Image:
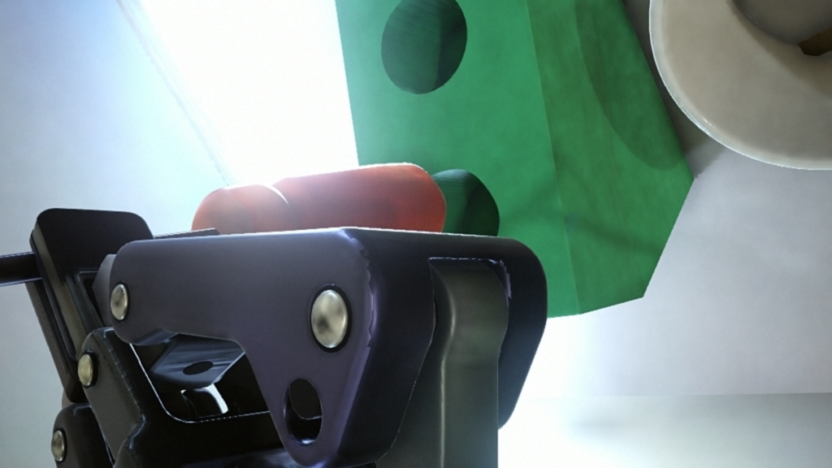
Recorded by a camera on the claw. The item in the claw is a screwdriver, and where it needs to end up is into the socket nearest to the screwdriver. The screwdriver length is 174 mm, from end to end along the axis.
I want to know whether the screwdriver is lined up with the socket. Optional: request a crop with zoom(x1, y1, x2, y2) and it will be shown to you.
zoom(200, 0, 620, 420)
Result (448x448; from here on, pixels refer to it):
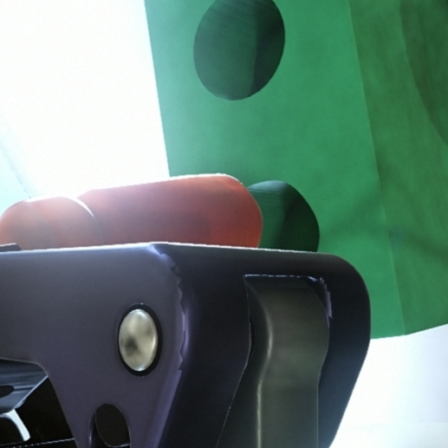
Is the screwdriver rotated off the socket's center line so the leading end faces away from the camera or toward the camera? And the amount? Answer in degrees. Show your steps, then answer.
Leading end at (224, 224)
50 mm back along its center line: (120, 240)
If it were straight, that would be at (117, 222)
The difference has a component of 2.5 px toward the camera
At about 2.74 px/mm, that's 2.5 / 2.74 = 0.9 mm
Its rear end leans asin(0.9 / 50) = 1° that way, so its leading end points away from the camera
Final answer: away, 1°
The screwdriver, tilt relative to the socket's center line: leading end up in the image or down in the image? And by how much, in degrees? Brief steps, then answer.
Leading end at (224, 224)
50 mm back along its center line: (120, 240)
If it were straight, that would be at (117, 222)
The difference has a component of 18.0 px down in the image
At about 3.72 px/mm, that's 18.0 / 3.72 = 4.8 mm
Its rear end leans asin(4.8 / 50) = 6° that way, so its leading end points up in the image
Final answer: up, 6°
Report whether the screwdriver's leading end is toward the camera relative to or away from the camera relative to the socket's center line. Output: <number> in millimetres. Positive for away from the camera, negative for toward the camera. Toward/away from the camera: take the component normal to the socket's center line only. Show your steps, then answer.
Leading end at (224, 224), socket at (267, 238)
Gap along the axis ≈ 10.7 mm
Pushed straight in, it lands at (243, 225)
Its miss has a component of 24.6 px away from the camera
Scale that way ≈ 2.54 px/mm
Offset = 24.6 / 2.54 = 9.7 mm
Final answer: 9.7
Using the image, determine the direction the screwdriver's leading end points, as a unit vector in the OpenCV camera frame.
[0.55, -0.11, 0.82]
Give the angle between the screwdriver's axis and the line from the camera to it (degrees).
35°
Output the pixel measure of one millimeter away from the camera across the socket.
2.6
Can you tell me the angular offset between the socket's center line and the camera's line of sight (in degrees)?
32°
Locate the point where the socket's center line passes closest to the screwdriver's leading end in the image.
(249, 238)
